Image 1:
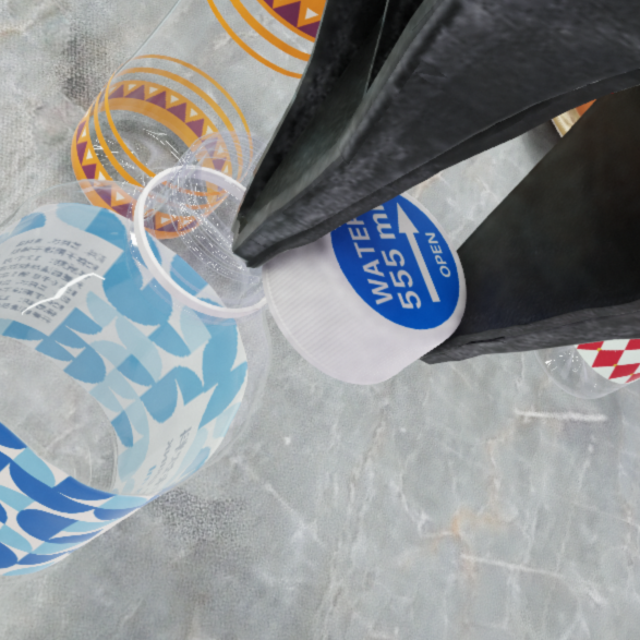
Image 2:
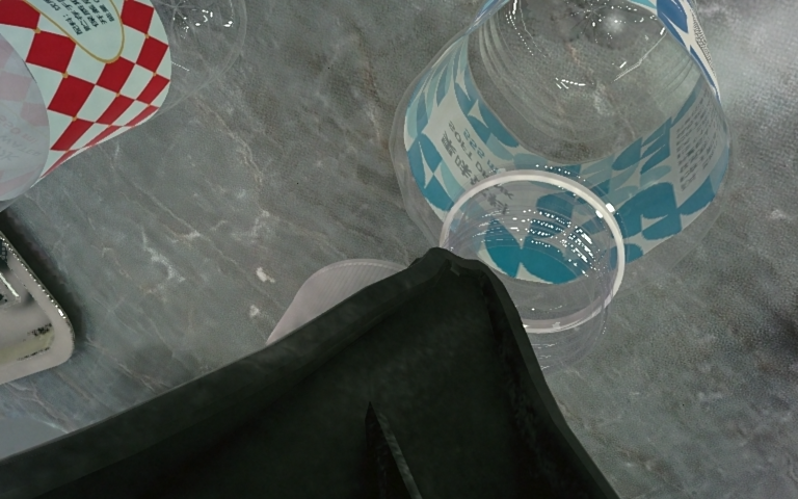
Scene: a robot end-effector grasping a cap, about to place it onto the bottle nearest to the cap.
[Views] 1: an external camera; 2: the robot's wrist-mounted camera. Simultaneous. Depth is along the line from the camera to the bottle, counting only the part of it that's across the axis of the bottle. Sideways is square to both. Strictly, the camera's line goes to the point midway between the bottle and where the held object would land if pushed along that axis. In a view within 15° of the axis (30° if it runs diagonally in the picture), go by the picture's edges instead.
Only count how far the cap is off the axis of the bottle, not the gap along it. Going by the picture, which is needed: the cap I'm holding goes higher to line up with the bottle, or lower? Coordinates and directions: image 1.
higher
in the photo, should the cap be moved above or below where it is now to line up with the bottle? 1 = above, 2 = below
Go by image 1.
1
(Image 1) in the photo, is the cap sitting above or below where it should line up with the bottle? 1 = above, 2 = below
2
